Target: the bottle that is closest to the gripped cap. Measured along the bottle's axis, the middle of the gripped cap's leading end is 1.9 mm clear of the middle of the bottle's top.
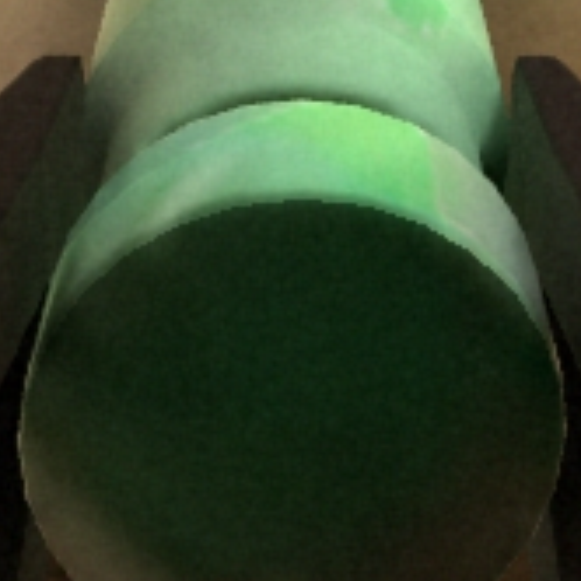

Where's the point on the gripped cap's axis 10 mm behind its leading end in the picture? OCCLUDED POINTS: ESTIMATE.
(295, 434)

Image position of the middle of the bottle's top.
(293, 270)

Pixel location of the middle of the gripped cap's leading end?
(295, 320)

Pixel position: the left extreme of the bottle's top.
(84, 276)

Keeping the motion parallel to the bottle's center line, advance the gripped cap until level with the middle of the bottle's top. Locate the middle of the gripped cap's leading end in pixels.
(295, 300)

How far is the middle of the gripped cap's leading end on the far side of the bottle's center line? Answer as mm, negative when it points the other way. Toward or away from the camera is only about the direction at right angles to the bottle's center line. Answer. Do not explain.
2.1

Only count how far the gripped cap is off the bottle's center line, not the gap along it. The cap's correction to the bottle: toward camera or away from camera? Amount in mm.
Toward camera, 2.1 mm.

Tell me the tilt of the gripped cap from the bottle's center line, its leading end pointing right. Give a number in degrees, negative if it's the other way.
0

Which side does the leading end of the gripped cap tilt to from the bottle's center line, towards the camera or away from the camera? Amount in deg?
0 degrees

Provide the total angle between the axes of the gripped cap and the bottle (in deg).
0
